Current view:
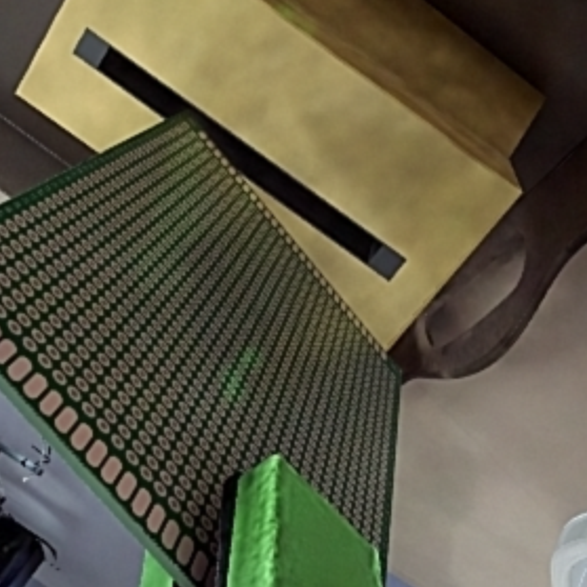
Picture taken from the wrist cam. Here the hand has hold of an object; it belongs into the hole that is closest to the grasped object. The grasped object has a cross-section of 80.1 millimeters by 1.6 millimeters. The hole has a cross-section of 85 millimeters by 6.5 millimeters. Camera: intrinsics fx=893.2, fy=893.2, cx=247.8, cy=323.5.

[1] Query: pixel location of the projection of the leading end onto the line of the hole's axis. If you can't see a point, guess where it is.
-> (221, 175)

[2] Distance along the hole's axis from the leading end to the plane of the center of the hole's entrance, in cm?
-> 2.3 cm

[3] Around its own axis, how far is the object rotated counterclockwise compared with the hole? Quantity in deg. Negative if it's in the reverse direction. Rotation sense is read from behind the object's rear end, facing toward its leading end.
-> -15

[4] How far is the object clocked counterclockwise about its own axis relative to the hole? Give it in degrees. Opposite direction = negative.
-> -15

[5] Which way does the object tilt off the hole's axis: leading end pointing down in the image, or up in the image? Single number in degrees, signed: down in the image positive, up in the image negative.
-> 1

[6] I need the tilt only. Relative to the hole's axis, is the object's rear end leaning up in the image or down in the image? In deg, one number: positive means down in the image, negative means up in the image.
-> -1

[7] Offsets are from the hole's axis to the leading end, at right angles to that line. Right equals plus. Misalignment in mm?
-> 17 mm

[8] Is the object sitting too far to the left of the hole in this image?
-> No

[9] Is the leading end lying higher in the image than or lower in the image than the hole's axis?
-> lower

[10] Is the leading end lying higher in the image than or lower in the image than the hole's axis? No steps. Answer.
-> lower

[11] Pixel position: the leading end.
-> (294, 246)

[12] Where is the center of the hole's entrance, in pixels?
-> (240, 156)

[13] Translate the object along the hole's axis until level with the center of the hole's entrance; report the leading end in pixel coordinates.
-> (307, 221)

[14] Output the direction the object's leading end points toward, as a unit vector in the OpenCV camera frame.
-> [0.19, -0.35, 0.92]
